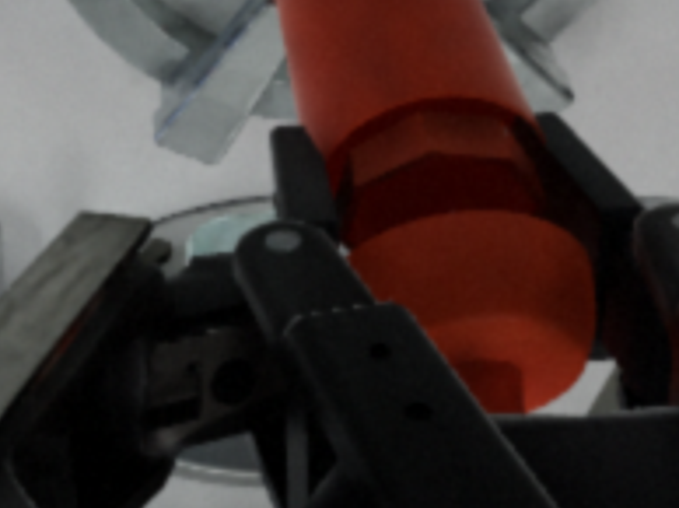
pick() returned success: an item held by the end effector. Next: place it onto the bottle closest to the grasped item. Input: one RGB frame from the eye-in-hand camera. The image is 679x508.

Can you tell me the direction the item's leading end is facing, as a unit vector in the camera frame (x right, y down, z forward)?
[-0.01, -0.72, 0.69]
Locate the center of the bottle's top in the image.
(441, 222)
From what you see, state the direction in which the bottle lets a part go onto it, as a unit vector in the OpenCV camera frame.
[0.00, -0.67, 0.74]
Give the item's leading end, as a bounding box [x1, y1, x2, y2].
[320, 208, 590, 357]
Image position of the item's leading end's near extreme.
(434, 213)
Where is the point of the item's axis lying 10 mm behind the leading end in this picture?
(467, 357)
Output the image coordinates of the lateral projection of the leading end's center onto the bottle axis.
(457, 289)
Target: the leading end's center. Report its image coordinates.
(453, 289)
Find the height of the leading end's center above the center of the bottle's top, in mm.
11.6
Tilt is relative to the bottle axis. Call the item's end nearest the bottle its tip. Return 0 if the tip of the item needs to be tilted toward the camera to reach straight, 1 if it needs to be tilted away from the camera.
1
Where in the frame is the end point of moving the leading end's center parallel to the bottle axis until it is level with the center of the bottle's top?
(437, 223)
